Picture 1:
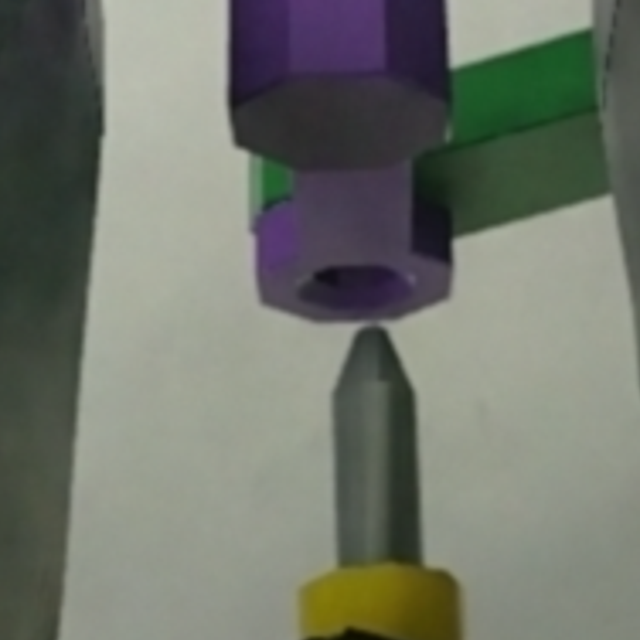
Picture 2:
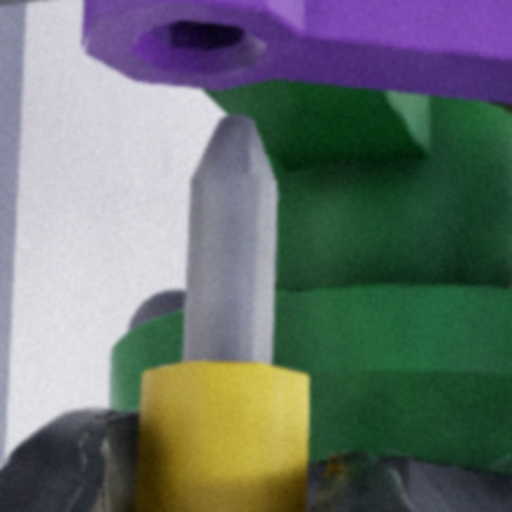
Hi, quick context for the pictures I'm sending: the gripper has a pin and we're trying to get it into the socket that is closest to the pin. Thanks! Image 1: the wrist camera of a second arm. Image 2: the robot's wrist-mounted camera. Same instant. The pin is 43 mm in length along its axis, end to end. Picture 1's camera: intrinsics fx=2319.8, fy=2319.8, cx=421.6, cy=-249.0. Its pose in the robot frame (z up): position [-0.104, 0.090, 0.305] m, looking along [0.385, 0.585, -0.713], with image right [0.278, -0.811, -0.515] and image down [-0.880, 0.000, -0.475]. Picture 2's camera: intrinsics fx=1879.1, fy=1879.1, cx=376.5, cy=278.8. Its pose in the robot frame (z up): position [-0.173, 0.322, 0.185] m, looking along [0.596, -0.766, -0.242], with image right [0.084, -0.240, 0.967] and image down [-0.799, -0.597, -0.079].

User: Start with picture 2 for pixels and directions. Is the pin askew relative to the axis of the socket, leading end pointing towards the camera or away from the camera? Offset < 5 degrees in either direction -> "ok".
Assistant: ok
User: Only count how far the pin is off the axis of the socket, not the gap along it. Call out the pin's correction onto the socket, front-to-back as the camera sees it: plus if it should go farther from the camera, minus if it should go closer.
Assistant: -2.0 mm
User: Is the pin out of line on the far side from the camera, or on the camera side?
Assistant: On the far side from the camera, 2.0 mm.
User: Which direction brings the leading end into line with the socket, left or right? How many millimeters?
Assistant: 3.3 mm left
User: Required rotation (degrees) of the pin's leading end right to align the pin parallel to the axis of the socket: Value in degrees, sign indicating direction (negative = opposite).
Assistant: -1
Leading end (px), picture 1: x=371, y=328
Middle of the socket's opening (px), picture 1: x=355, y=286
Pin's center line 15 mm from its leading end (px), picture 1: x=378, y=499
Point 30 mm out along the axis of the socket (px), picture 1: x=367, y=628
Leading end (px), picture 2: x=236, y=118
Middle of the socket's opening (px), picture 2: x=197, y=47
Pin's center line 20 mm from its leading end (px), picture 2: x=228, y=354
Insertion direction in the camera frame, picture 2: [0.00, -0.96, 0.26]
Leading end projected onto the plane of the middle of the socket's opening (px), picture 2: x=237, y=57
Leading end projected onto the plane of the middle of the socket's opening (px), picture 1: x=369, y=270
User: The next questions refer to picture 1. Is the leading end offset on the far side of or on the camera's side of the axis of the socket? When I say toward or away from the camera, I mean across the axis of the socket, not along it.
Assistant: Camera's side
